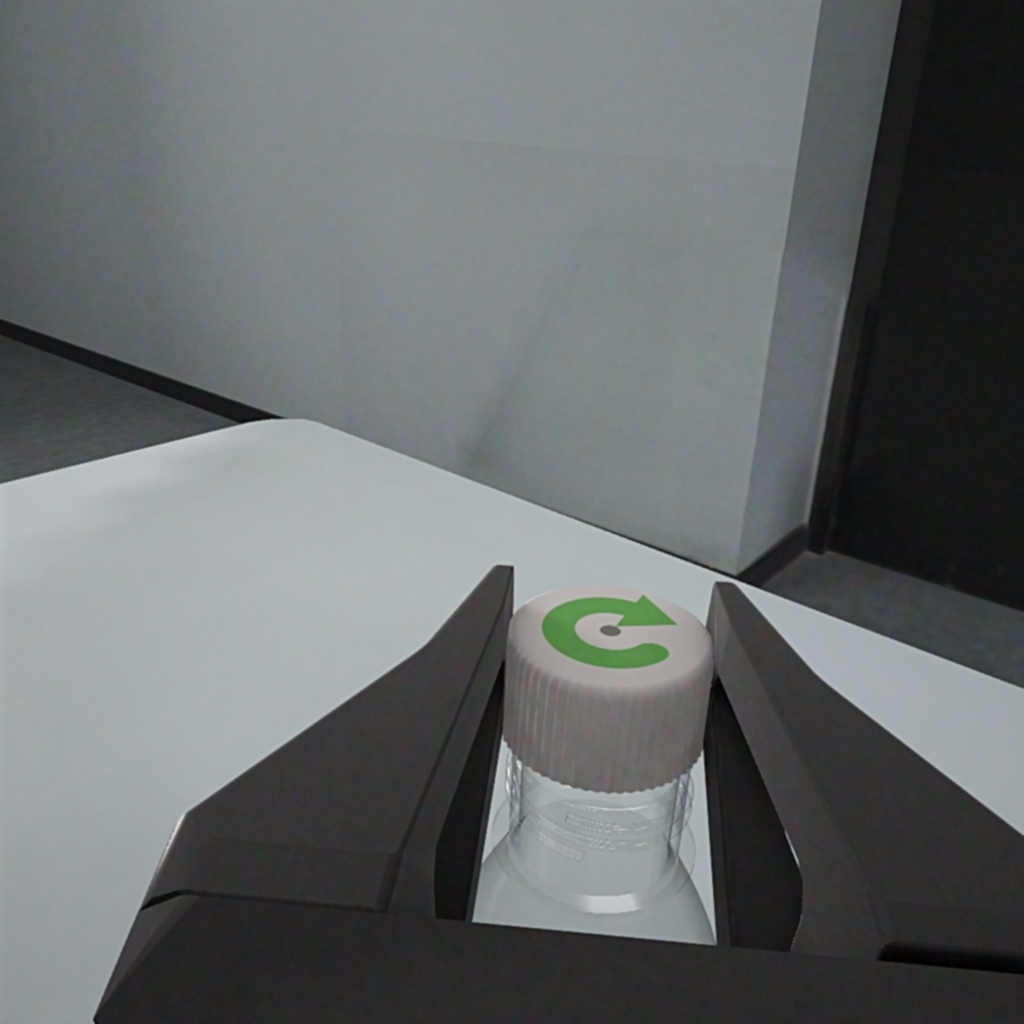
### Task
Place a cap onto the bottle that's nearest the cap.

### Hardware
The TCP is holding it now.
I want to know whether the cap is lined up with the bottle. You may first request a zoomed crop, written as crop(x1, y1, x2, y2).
crop(430, 540, 780, 890)
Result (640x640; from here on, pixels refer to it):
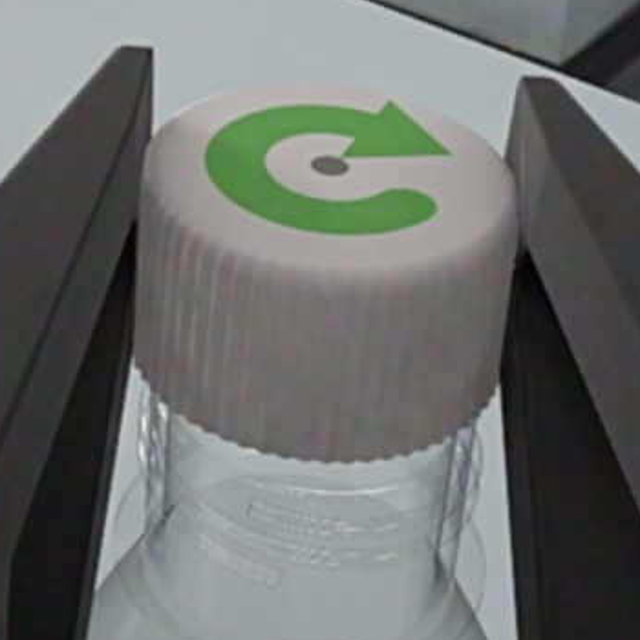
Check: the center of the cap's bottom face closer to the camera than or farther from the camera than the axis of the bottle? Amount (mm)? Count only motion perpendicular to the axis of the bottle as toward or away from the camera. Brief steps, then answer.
Bottom at (312, 339), bottle at (313, 387)
Gap along the axis ≈ 3.8 mm
Pushed straight on, it lands at (309, 376)
Its miss has a component of 11.0 px farther from the camera
Scale that way ≈ 7.2 px/mm
Offset = 11.0 / 7.2 = 1.5 mm
So: 1.5 mm farther
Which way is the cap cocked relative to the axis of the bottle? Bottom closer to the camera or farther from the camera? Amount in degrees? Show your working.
If it were straight, the cap would be seen about 55° from end-on
It's seen about 54° from end-on
Its top leans 55 - 54 = 1° closer to the camera, so its bottom points farther from the camera
So: 1° farther
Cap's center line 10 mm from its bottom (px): (322, 239)
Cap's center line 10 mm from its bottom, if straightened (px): (322, 238)
